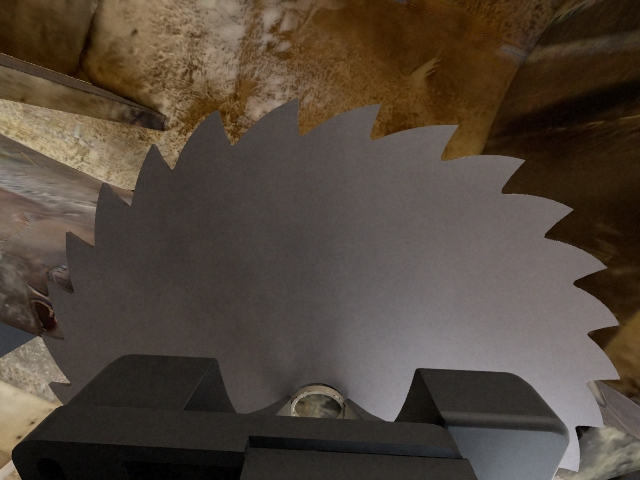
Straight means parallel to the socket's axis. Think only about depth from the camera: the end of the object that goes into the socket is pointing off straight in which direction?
Toward the camera
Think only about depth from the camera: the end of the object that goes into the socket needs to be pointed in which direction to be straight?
Away from the camera
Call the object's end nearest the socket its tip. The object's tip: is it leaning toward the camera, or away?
toward
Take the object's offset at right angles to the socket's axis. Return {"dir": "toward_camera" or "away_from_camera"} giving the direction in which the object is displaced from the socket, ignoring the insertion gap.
{"dir": "toward_camera"}
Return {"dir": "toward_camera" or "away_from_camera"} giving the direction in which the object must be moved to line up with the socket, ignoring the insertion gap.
{"dir": "away_from_camera"}
